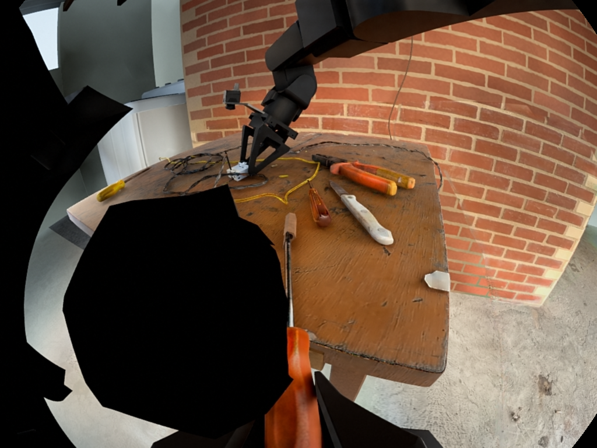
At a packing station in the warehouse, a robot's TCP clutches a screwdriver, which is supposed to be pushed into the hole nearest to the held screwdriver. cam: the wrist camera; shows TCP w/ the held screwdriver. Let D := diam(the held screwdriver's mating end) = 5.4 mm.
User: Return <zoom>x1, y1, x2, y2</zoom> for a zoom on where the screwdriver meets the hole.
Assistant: <zoom>250, 200, 350, 300</zoom>
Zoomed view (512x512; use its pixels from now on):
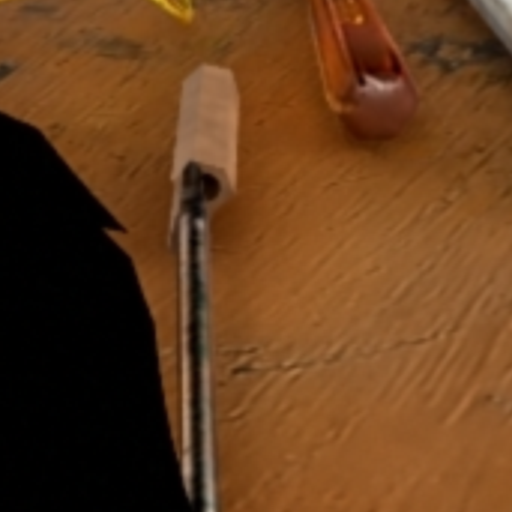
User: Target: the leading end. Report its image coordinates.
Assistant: (191, 162)
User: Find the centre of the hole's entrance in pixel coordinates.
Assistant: (203, 187)
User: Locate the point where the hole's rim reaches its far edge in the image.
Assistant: (201, 202)
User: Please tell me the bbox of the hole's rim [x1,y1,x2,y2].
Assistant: [185, 172, 221, 202]
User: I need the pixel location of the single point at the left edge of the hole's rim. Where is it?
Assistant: (185, 185)
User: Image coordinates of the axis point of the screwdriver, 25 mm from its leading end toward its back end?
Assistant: (194, 249)
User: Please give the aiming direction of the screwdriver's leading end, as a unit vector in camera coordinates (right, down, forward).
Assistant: [-0.05, -0.53, 0.84]
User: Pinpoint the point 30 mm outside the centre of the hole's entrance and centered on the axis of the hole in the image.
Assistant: (195, 290)
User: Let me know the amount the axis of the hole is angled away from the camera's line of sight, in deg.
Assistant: 34
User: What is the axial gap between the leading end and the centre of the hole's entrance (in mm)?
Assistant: 3.3
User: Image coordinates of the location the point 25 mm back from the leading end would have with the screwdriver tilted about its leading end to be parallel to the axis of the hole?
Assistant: (183, 246)
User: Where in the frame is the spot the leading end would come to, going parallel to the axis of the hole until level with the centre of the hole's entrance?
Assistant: (192, 152)
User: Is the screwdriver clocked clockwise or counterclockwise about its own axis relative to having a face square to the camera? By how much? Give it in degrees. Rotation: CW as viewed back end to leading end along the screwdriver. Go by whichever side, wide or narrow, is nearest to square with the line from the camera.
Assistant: Hard to tell from this view: probably between 2° clockwise and 27° counterclockwise. A closer look or another angle would help.
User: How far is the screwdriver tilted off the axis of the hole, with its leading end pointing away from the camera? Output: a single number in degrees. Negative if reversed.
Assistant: -1
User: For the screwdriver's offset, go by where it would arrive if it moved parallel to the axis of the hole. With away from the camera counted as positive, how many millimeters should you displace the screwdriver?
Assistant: 7.3 mm
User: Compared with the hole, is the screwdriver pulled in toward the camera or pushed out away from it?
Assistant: Pulled in
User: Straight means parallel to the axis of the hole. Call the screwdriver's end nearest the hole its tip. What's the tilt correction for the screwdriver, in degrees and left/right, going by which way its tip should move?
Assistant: 4° right
